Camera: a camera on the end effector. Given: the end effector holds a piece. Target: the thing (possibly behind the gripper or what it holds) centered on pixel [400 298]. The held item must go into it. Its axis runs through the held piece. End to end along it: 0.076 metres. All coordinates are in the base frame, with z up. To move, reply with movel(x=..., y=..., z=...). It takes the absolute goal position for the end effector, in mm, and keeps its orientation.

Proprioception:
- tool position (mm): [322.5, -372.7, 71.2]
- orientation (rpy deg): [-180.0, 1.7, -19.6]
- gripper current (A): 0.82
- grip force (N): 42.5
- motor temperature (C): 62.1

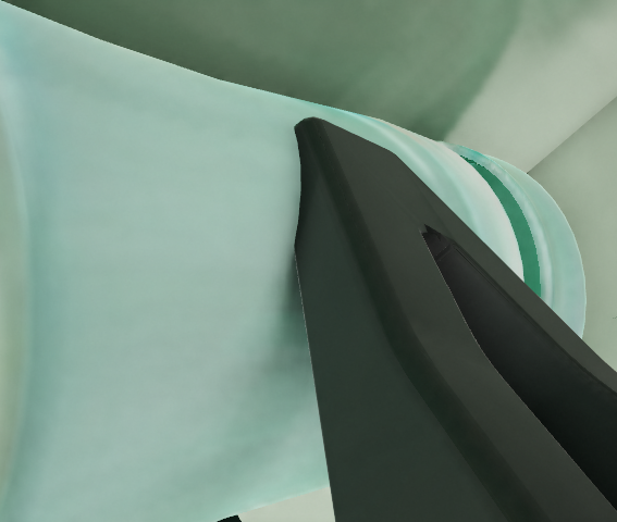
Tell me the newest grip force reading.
42.5 N
